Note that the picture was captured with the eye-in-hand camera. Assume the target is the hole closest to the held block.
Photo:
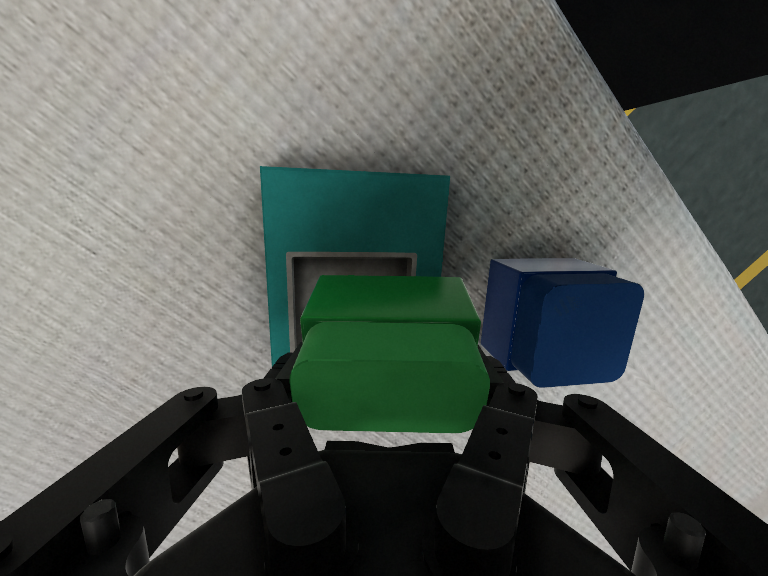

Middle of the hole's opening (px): (352, 313)
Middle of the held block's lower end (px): (389, 336)
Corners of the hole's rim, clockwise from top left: (291, 256), (412, 257), (405, 362), (295, 367)
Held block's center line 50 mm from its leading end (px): (388, 416)
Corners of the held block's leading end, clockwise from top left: (319, 274), (462, 277), (449, 389), (327, 386)
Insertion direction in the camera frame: [-0.17, -0.28, 0.94]
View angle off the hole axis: 21°
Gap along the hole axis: 31.5 mm
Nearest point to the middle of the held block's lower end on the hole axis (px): (358, 337)
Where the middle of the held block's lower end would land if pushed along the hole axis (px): (379, 313)
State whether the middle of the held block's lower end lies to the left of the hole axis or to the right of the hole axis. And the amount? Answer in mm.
Right, 14.3 mm
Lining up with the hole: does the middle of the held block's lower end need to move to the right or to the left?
Left
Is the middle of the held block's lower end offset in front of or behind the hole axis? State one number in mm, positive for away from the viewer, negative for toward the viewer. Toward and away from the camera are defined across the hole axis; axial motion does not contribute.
4.9
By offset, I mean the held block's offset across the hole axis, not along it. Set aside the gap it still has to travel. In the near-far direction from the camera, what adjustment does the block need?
Move it nearer the camera.
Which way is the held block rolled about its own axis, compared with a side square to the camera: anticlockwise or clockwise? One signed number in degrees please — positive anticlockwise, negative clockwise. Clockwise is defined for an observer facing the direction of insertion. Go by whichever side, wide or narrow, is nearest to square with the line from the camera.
0
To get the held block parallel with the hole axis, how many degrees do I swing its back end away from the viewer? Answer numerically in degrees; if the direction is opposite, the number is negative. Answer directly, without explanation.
-5
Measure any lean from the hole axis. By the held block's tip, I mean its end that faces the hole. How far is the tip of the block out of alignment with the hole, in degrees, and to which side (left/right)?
13 degrees, right
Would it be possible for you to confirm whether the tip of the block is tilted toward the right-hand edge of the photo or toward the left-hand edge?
It is tilted toward the right-hand edge.
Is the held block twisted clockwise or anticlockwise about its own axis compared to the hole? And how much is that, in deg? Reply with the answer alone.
Anticlockwise, 2°
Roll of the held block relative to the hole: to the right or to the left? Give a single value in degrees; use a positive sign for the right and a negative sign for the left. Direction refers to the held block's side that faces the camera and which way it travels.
-2
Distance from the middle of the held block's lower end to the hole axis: 15.2 mm
